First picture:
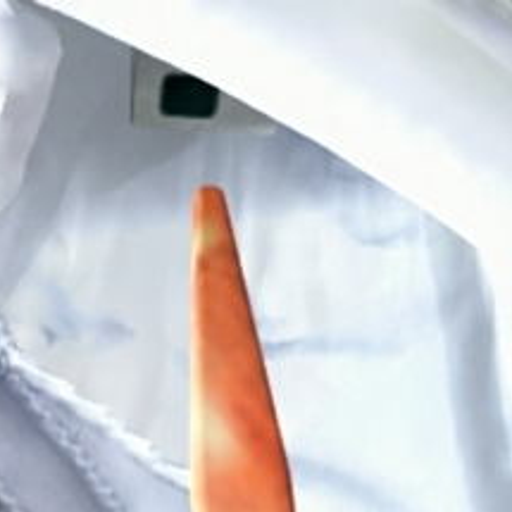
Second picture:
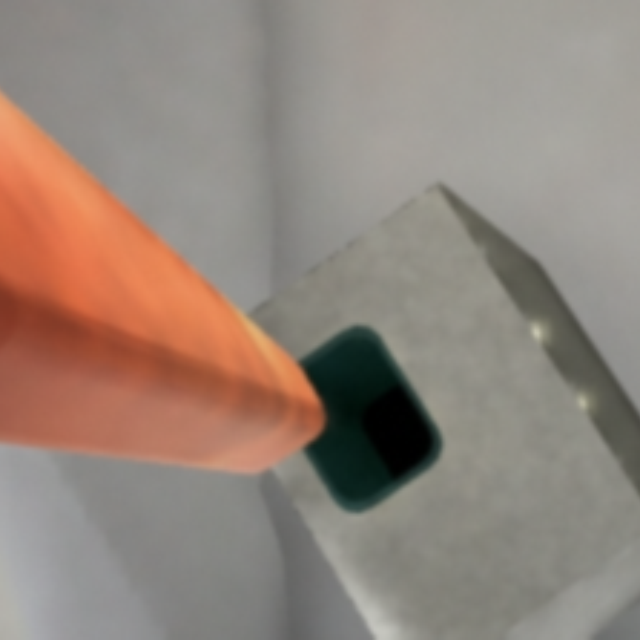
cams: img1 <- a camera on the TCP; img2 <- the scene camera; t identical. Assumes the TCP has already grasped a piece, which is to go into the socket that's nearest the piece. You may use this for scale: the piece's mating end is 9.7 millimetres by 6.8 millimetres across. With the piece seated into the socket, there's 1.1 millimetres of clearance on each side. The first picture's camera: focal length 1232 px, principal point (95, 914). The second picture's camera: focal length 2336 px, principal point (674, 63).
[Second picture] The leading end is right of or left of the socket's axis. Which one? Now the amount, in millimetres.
right, 2 mm
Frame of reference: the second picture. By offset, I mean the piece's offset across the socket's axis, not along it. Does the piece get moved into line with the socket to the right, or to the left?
left
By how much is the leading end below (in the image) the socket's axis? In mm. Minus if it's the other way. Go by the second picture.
2
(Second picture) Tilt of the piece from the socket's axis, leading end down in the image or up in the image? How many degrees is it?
down, 1°
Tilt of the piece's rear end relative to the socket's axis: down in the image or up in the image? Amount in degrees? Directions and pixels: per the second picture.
up, 1°
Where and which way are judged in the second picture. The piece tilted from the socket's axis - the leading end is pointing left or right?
left
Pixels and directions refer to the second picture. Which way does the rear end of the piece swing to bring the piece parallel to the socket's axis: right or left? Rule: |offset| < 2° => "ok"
left
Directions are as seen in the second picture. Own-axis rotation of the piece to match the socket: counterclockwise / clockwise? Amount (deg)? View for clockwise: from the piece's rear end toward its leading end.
counterclockwise, 2°
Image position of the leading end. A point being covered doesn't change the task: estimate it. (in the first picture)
(207, 198)
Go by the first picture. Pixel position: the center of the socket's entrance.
(189, 96)
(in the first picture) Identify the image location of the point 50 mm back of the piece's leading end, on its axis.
(226, 359)
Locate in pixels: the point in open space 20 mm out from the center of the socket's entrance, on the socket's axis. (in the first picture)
(190, 160)
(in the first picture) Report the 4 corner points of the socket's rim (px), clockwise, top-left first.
(165, 74), (218, 78), (213, 117), (161, 114)
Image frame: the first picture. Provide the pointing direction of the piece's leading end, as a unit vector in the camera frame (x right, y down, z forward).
[-0.03, -0.89, 0.45]
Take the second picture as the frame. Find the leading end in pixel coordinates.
(272, 417)
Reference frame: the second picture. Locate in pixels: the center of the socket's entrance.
(357, 418)
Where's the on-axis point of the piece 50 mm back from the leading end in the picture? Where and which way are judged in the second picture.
(76, 303)
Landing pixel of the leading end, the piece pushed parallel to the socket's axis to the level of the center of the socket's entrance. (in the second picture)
(386, 449)
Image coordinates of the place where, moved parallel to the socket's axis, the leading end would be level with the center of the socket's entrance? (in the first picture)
(205, 94)
